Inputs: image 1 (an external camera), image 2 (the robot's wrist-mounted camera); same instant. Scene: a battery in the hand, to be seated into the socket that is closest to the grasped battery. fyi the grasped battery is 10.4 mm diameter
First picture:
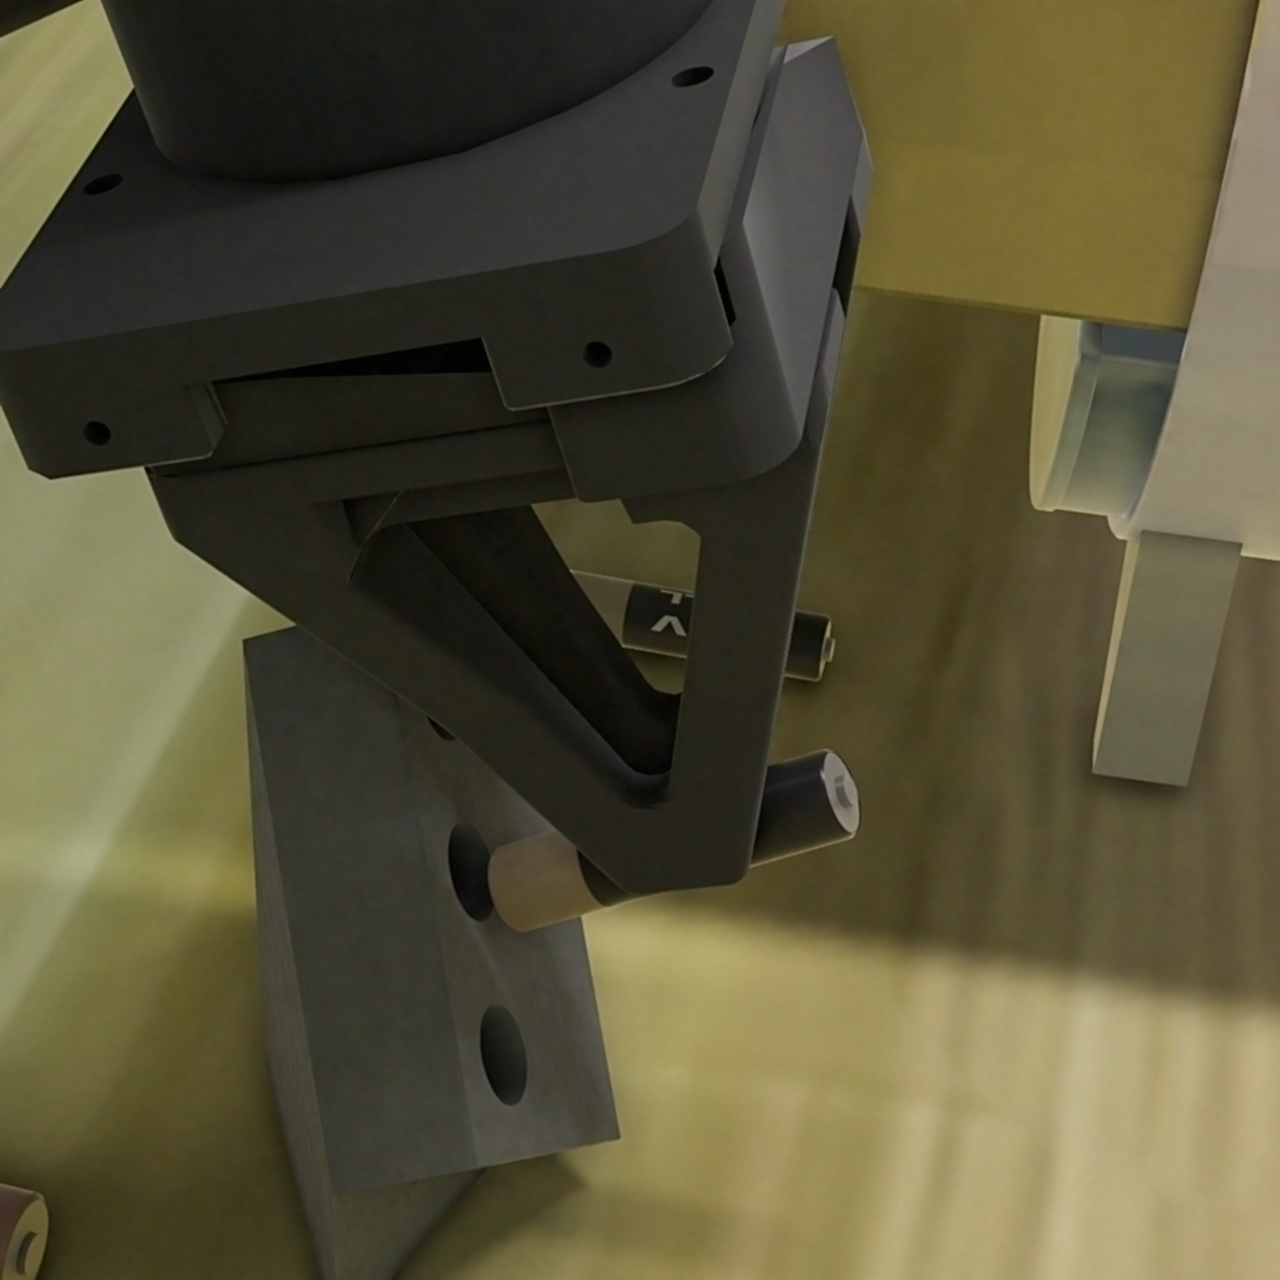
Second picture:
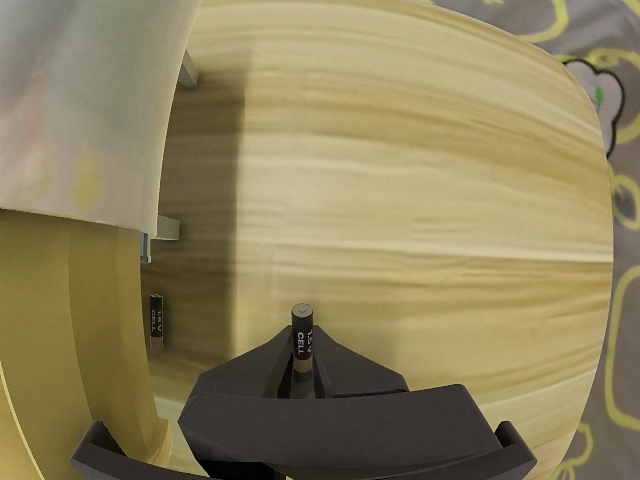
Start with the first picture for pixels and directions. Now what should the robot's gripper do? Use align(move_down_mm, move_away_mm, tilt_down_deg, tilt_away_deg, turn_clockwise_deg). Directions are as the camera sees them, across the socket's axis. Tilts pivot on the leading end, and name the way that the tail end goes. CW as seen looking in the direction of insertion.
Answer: align(-3.0, -1.9, 4, 2, 0)
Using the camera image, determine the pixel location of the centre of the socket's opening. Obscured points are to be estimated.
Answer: (472, 871)
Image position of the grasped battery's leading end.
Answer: (508, 890)
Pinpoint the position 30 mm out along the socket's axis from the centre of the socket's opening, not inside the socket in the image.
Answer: (705, 819)
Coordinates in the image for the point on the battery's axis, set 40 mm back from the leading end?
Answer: (814, 800)
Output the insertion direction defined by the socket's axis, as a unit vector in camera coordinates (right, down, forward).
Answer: [-0.91, 0.23, 0.36]
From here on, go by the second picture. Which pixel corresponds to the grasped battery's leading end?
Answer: (302, 365)
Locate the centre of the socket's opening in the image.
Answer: (302, 374)
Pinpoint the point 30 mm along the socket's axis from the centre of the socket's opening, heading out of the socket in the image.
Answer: (302, 336)
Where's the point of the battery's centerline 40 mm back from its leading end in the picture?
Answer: (302, 315)
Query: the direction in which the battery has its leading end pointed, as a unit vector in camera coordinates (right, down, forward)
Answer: [-0.04, 0.88, 0.47]
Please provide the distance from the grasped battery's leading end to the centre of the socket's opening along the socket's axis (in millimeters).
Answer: 3.2 mm
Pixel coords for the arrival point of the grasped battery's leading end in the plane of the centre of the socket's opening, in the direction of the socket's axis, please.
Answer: (302, 369)
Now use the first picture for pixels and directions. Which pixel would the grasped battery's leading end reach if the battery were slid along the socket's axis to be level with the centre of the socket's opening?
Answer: (484, 895)
